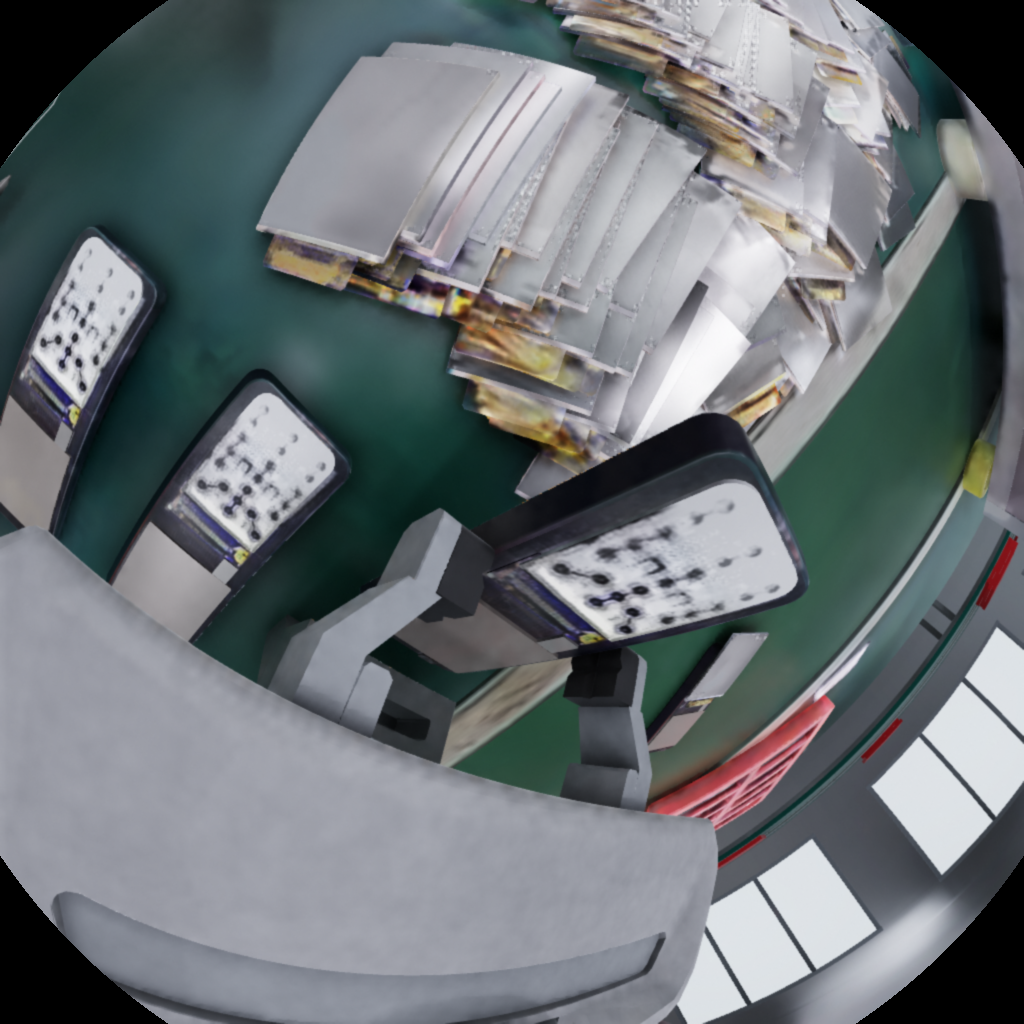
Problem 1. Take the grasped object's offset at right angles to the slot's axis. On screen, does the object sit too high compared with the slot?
Yes
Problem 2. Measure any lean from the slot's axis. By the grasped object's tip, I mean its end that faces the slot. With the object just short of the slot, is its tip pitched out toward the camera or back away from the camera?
Back away from the camera
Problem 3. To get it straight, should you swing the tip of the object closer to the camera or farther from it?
closer
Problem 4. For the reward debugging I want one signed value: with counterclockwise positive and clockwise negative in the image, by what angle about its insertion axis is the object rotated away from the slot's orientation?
-2°
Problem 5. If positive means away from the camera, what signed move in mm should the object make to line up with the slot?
-7 mm
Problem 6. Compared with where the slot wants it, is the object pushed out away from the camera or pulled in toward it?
Pushed out
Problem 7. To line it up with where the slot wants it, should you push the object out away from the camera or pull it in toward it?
Pull in
